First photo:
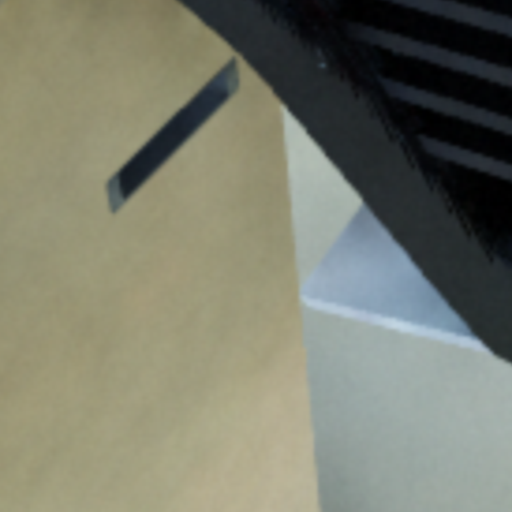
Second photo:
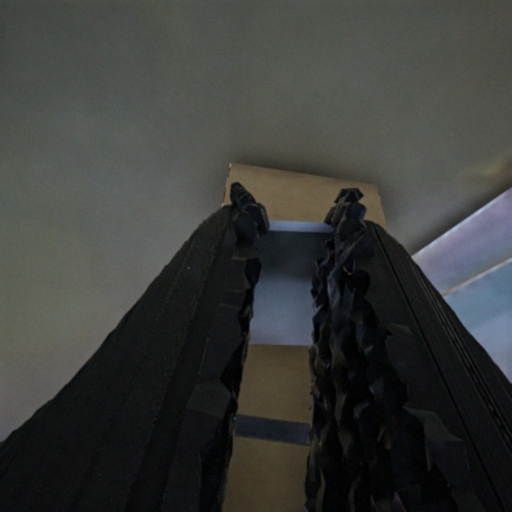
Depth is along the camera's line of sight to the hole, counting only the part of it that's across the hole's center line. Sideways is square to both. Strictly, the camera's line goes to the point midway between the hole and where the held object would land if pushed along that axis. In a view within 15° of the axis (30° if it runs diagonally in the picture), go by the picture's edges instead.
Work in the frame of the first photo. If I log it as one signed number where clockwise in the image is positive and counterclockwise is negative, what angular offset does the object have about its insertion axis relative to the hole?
-5°

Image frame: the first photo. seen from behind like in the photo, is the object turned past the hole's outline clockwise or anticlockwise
anticlockwise

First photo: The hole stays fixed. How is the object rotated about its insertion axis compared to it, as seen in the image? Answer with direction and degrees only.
counterclockwise 5 degrees

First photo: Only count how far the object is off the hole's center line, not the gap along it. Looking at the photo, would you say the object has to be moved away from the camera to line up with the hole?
No

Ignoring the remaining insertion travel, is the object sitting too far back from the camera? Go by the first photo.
Yes.

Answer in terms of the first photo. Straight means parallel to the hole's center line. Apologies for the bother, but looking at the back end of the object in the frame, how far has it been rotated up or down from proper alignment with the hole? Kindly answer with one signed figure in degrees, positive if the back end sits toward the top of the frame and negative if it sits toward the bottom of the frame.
+13°

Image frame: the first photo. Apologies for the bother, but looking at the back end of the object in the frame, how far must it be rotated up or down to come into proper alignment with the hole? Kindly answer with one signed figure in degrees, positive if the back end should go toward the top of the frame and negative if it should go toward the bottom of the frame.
-13°

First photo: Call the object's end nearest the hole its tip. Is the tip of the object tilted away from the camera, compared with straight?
Yes

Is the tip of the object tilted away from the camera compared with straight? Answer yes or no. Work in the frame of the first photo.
yes

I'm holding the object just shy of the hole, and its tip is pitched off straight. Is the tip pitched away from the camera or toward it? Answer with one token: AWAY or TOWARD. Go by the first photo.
AWAY

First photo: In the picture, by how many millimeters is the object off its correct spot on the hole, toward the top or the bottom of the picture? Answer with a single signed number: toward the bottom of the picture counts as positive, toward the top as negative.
+2 mm

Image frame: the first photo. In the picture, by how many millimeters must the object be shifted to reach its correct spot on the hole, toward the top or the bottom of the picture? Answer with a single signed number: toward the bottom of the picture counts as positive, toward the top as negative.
-2 mm

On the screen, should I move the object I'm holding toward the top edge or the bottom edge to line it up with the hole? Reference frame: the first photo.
top
